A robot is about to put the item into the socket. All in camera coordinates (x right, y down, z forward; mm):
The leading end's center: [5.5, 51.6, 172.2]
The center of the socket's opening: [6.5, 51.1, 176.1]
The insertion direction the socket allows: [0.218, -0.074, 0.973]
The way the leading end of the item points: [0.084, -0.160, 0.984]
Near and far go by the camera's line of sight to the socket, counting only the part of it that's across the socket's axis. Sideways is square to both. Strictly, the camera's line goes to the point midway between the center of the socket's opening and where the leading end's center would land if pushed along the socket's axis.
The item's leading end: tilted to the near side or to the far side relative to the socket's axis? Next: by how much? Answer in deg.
near side, 1 degree
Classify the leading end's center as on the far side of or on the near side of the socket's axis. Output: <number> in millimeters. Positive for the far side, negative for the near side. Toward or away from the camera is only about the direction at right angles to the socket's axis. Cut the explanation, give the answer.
0.2
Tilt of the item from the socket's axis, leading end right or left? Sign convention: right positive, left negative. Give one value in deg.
-9
